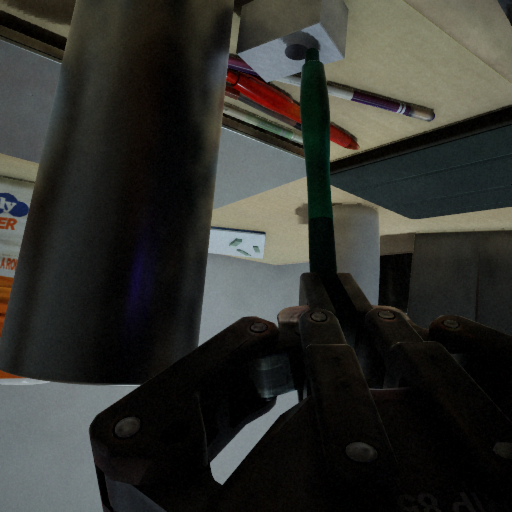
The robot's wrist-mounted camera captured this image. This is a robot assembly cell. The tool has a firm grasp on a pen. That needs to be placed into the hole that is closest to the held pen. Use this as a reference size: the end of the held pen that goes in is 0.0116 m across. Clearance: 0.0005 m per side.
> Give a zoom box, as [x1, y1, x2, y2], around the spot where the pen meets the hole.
[250, 0, 370, 120]
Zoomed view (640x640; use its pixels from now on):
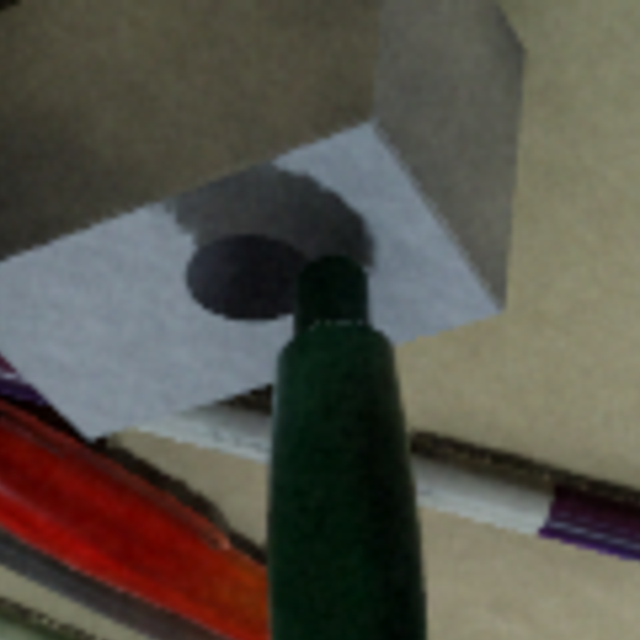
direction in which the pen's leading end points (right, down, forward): [-0.01, -0.97, 0.24]
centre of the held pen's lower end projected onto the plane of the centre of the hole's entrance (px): (331, 262)
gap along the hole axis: 1.3 mm
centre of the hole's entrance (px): (250, 279)
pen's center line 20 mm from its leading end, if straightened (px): (311, 473)
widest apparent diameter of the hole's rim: 132 px
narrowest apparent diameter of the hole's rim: 87 px

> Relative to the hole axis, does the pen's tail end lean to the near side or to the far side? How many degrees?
near side, 5°

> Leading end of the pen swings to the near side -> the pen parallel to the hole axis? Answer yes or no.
yes

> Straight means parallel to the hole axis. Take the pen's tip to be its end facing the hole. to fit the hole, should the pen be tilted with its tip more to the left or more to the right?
right

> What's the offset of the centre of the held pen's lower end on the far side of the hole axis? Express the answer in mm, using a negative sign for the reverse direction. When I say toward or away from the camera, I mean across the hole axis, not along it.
-3.1
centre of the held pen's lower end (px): (330, 274)
